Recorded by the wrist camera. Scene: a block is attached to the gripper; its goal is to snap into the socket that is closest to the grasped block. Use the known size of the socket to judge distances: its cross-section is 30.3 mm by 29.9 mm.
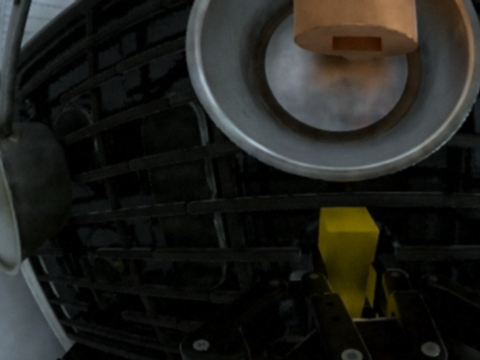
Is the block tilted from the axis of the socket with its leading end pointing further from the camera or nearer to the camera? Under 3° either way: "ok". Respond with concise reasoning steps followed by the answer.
If it were straight, the block would be seen about 110° from end-on
It's seen about 118° from end-on
Its back end leans 118 - 110 = 8° further from the camera, so its leading end points nearer to the camera
So: Nearer
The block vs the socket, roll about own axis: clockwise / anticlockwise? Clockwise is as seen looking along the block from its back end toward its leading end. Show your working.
Across its leading end, its midline runs from [323, 218] to [372, 217]
Matched to the socket, that would run from [323, 214] to [373, 221]
So it's rolled about 18° clockwise
So: Clockwise
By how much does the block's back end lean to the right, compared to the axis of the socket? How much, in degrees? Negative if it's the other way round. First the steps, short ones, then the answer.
Leading end at [348, 217]
50 mm back along its center line: [339, 287]
If it were straight, that would be at [341, 294]
The difference has a component of 2.6 px to the left
At about 1.58 px/mm, that's 2.6 / 1.58 = 1.6 mm
Its back end leans asin(1.6 / 50) = 2° that way, so its leading end points to the right
So: -2
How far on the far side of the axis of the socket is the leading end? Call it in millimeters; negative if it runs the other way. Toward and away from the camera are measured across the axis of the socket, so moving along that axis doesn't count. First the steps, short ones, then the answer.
Leading end at [348, 217], socket at [355, 43]
Gap along the axis ≈ 96.8 mm
Pushed straight in, it lands at [352, 32]
Its miss has a component of 10.8 px nearer to the camera
Scale that way ≈ 0.53 px/mm
Offset = 10.8 / 0.53 = 20.4 mm
So: -20.4
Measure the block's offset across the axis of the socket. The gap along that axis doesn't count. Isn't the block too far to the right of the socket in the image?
No
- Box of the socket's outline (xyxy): [324, 36, 383, 51]
